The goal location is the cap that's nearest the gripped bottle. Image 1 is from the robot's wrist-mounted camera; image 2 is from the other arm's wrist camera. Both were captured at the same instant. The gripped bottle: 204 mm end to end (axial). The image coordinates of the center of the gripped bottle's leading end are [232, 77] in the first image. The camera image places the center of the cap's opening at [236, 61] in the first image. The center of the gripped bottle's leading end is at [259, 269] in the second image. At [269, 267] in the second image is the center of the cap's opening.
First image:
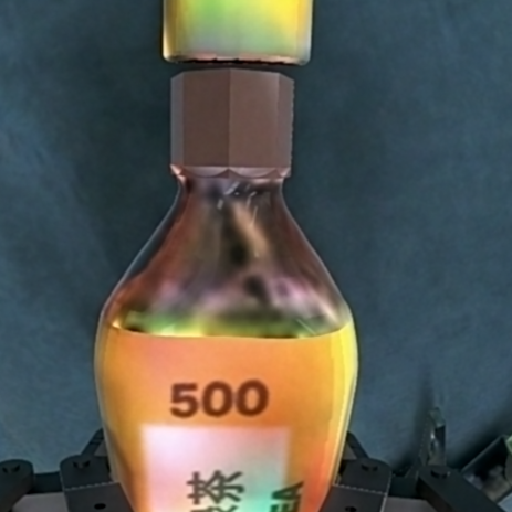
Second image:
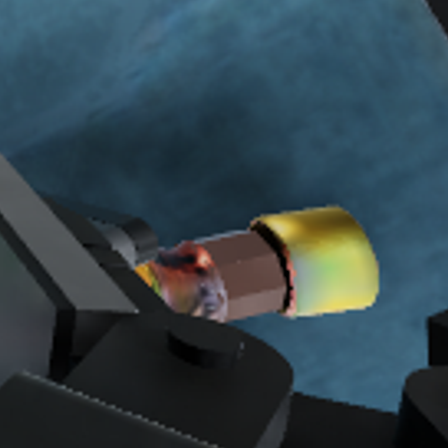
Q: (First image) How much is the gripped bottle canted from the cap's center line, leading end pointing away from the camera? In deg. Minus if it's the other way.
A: 8

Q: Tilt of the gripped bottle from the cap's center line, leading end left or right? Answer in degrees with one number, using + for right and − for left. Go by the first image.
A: 0

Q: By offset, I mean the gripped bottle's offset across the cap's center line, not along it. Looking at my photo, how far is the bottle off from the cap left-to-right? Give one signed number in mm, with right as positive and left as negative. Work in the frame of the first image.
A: -0.9 mm
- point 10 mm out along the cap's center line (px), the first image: [235, 102]
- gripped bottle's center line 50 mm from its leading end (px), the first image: [228, 282]
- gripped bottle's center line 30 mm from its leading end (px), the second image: [173, 288]
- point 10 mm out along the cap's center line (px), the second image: [238, 271]
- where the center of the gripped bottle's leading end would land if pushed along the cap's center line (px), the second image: [271, 267]
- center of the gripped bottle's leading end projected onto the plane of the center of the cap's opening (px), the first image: [232, 61]

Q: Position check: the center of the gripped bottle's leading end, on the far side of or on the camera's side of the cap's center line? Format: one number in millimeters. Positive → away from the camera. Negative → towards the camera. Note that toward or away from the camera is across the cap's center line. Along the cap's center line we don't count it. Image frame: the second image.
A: -2.0
